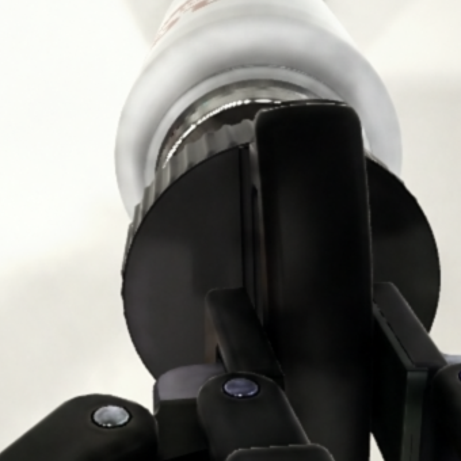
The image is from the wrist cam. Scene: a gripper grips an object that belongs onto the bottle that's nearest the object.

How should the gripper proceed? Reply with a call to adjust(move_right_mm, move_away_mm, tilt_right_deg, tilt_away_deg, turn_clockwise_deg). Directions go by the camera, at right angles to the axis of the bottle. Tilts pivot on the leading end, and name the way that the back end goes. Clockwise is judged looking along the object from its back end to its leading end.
adjust(-0.4, -1.3, -6, 1, 0)
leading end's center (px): (267, 256)
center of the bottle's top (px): (260, 199)
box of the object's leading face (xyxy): [125, 116, 410, 384]
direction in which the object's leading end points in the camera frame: [-0.01, -0.31, 0.95]
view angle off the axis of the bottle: 19°
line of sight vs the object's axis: 22°
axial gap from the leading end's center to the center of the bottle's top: 3.82 cm
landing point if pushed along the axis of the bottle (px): (262, 203)
